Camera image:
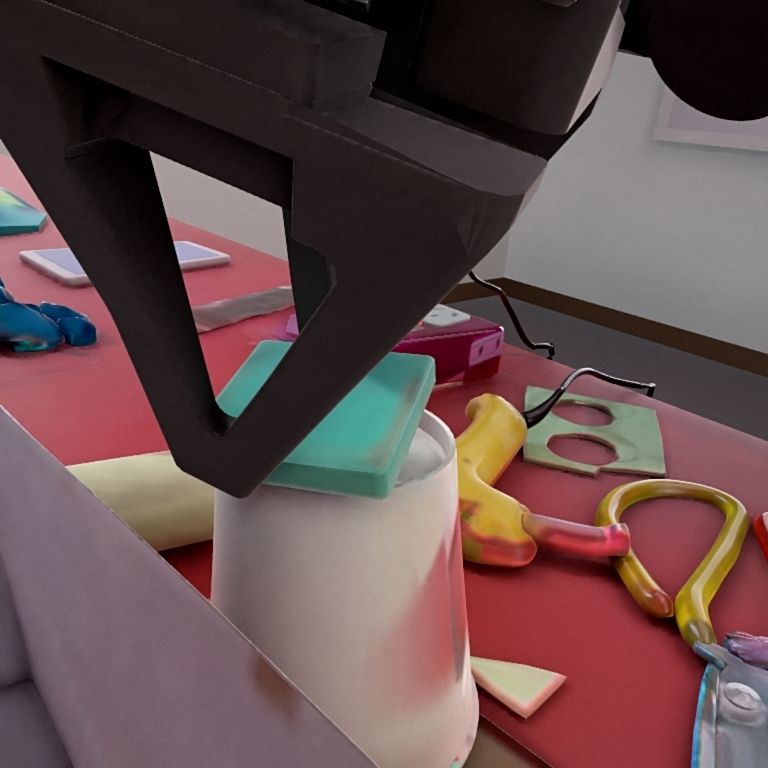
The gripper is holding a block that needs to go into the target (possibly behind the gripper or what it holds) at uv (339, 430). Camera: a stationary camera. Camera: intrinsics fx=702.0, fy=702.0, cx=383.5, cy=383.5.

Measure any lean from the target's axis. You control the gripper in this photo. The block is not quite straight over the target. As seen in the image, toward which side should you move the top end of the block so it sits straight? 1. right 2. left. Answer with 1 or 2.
1
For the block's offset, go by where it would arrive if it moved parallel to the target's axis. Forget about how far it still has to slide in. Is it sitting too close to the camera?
Yes
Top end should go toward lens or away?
away
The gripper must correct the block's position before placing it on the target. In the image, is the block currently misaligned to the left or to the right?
To the left
